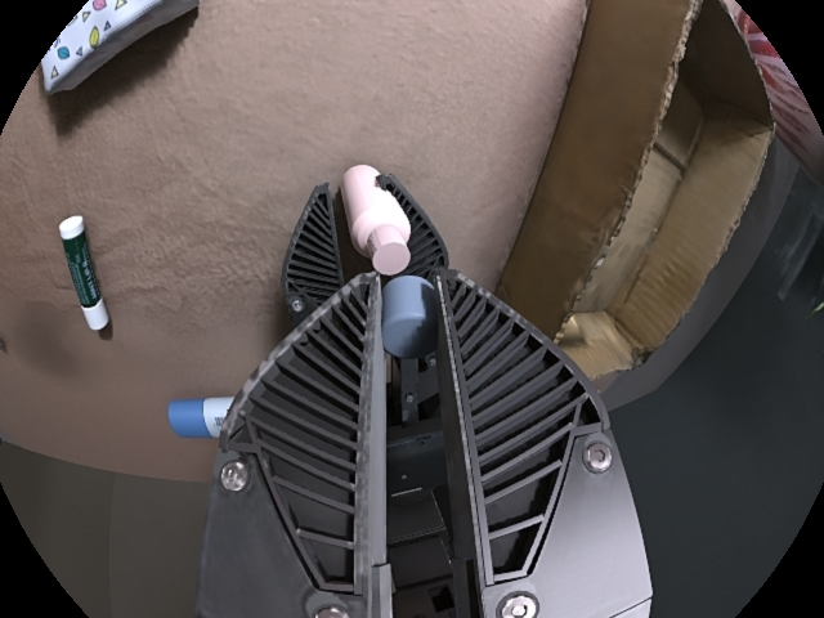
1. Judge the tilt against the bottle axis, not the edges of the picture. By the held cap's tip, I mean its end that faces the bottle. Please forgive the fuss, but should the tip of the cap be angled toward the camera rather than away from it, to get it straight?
Yes
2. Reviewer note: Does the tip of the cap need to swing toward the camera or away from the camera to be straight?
The tip needs to swing 5° toward the camera.
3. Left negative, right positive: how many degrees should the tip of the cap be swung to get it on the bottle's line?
-12°
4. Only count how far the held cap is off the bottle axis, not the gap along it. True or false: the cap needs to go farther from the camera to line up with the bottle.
False
